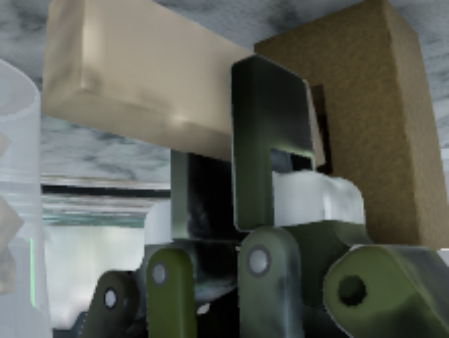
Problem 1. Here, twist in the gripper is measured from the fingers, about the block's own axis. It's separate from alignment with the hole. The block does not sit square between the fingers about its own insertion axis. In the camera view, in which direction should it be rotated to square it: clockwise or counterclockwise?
Clockwise
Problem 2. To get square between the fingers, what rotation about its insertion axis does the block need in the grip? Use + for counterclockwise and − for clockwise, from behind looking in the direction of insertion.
-6°
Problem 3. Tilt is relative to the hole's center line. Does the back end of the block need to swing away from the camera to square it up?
No
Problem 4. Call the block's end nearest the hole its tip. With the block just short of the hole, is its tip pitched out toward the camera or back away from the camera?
Out toward the camera
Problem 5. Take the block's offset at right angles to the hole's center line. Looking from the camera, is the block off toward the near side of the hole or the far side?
Far side
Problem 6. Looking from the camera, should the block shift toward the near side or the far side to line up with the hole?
Near side
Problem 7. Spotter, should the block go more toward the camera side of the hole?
Yes
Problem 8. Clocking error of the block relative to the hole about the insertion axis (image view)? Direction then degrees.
CCW 7 deg
